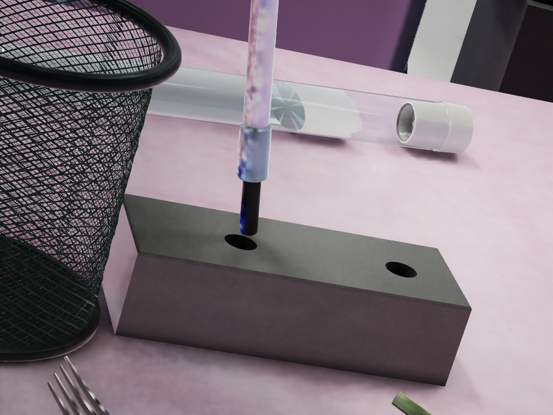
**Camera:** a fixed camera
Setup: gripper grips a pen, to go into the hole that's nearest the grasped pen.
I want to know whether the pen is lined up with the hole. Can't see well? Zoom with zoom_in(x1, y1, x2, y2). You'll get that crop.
zoom_in(190, 120, 330, 260)
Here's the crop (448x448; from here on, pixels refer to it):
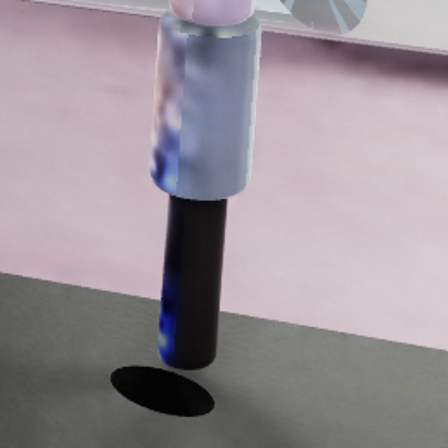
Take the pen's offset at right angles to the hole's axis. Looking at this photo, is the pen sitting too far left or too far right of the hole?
It's sitting too far right.
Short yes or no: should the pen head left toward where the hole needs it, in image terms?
Yes
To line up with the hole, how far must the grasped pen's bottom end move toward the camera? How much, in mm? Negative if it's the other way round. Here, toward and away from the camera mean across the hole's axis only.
4.4
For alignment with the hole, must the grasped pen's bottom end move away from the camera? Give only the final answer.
no
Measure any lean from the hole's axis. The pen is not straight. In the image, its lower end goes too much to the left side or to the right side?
right
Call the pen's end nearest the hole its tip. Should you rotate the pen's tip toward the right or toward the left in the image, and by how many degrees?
Toward the left, 12°
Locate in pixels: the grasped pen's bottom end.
(186, 362)
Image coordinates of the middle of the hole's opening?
(162, 391)
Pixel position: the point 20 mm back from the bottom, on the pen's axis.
(199, 177)
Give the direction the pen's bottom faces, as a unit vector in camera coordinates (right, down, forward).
[-0.07, 0.93, 0.37]
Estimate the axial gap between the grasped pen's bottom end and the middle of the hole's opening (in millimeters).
1.9 mm
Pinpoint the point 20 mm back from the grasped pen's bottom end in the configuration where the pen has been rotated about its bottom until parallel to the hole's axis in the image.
(239, 185)
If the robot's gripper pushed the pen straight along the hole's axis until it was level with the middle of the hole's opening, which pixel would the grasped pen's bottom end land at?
(181, 378)
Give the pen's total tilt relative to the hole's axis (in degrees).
12°
